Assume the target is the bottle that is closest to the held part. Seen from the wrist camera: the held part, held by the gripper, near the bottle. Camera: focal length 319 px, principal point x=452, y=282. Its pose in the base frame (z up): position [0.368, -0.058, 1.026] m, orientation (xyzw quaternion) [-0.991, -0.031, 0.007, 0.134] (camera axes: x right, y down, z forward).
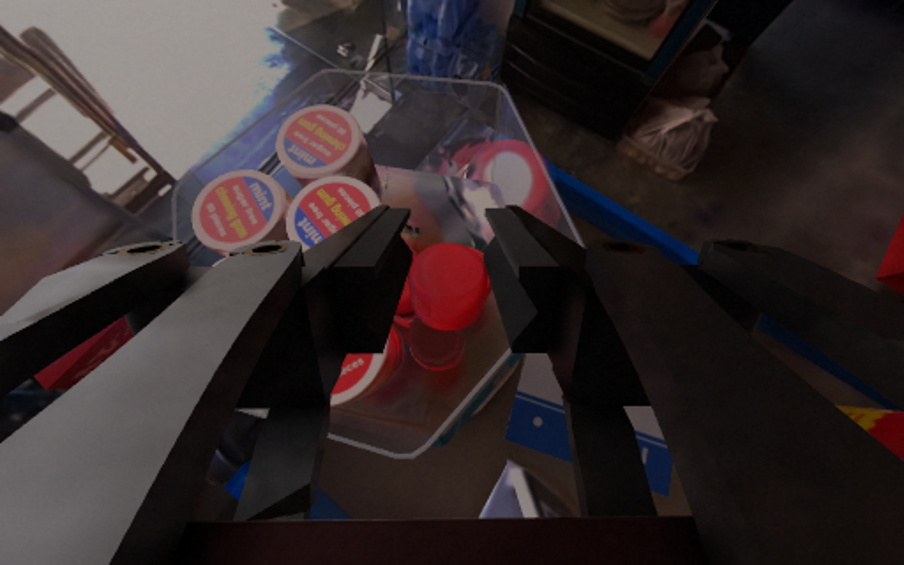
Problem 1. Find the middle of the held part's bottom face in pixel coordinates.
x=448, y=299
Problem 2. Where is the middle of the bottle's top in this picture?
x=434, y=335
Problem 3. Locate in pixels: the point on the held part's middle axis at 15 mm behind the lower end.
x=448, y=275
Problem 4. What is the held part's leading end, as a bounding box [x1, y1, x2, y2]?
[412, 271, 484, 330]
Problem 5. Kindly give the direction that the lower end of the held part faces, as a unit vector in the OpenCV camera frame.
[-0.01, 0.61, 0.79]
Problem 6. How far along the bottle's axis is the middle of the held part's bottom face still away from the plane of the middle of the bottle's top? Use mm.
Unclear when looking along the axis: roughly 6 to 21 mm. A look from the side would help.
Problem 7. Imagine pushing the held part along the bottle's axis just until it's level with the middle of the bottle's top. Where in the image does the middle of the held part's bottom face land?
x=448, y=305
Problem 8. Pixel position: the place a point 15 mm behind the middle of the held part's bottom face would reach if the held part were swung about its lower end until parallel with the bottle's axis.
x=447, y=290
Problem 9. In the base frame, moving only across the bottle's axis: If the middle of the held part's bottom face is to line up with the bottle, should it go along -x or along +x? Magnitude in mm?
5 mm -x
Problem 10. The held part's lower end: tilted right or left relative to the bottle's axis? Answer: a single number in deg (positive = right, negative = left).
-1
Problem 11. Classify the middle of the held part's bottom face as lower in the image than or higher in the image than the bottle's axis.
Higher
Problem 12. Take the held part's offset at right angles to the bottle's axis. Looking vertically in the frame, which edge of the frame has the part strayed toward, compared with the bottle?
The top edge
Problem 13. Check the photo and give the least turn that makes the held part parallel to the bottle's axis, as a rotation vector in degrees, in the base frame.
[22, 1, 0]
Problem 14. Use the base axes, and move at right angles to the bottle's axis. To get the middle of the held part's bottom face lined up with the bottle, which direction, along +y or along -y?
-y
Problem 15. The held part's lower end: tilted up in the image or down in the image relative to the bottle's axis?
Down
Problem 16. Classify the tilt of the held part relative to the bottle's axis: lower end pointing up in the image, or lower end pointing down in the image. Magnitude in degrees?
22° down
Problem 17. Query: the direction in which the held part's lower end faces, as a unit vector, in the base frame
[0.01, -0.38, -0.92]
